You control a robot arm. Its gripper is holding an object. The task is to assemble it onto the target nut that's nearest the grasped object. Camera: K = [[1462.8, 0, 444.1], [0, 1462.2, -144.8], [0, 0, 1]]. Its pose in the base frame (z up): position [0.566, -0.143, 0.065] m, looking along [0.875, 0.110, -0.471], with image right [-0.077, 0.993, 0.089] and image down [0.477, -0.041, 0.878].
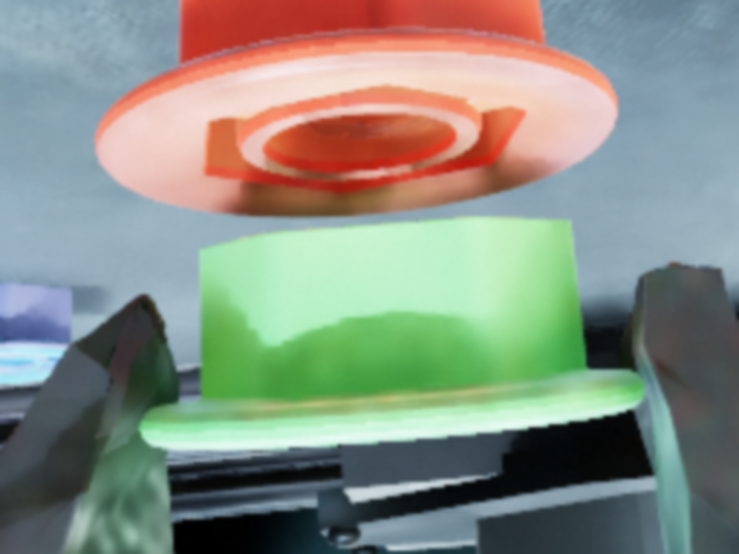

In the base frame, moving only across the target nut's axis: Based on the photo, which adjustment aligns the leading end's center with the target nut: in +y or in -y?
-y

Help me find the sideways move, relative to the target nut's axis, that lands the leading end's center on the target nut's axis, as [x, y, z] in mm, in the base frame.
[-9.1, -1.7, 0.0]

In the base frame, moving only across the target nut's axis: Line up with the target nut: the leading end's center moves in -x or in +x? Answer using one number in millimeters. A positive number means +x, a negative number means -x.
-9

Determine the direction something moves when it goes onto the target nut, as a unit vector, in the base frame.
[0.00, 0.00, -1.00]

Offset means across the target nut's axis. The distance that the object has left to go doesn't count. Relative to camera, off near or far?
Far

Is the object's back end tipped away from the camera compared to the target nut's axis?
yes

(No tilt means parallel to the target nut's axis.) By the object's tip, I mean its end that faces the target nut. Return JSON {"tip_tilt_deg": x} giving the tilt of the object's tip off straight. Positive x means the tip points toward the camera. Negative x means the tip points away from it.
{"tip_tilt_deg": 10}

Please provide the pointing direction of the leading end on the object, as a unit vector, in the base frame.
[-0.18, 0.00, -0.98]
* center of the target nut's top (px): (361, 153)
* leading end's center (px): (384, 234)
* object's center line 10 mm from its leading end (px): (393, 381)
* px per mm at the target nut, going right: 14.9
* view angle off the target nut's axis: 73 deg
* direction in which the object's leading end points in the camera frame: [-0.07, -0.95, 0.30]
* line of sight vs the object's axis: 87 deg
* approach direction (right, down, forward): [-0.09, -0.88, 0.47]
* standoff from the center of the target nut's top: 3 mm
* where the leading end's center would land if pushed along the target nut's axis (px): (381, 188)
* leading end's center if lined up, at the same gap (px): (364, 201)
